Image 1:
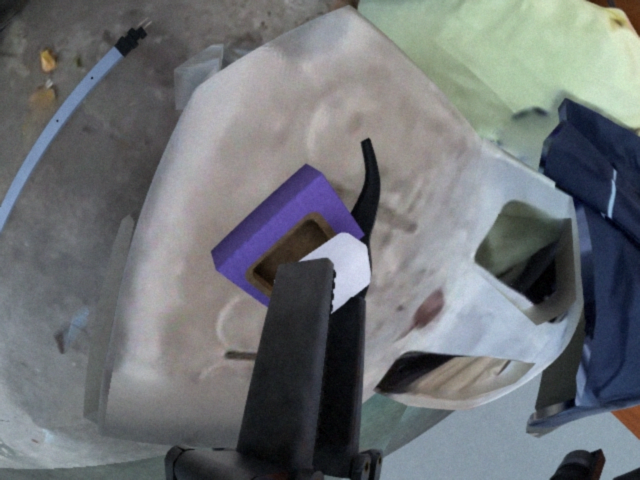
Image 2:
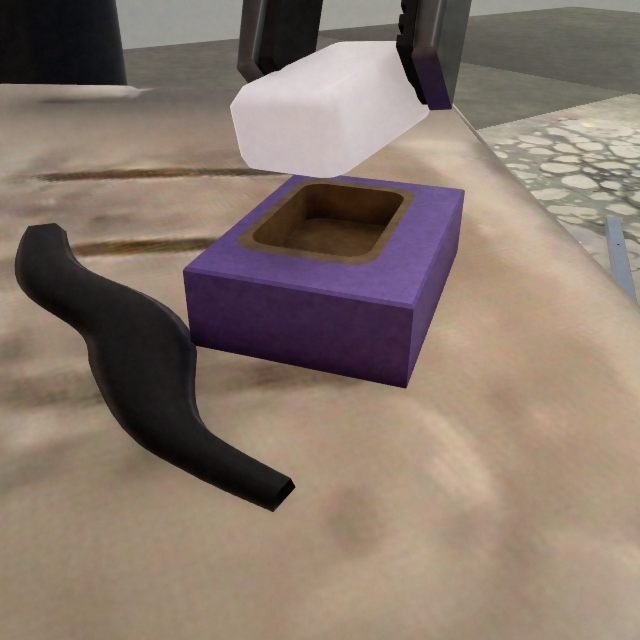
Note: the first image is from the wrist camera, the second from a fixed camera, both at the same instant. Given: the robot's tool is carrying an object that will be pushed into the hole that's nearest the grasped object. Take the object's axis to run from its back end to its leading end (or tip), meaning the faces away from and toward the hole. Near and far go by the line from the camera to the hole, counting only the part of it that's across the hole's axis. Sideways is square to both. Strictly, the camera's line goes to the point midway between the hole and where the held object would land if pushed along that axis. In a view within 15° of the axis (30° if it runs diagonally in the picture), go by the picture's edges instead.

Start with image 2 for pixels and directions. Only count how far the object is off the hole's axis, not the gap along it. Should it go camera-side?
No.
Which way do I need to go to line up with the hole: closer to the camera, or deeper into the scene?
Deeper into the scene.
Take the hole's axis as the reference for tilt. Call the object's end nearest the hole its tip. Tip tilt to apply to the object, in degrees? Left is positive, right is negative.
+8.9°
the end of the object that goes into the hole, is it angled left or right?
right
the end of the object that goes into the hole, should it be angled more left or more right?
left
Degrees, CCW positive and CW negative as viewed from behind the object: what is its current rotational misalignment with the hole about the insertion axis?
-17.3°
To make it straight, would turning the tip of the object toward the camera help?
Yes
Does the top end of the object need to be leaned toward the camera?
No
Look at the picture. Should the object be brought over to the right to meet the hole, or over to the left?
left
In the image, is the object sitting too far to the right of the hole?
Yes
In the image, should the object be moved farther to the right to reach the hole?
No
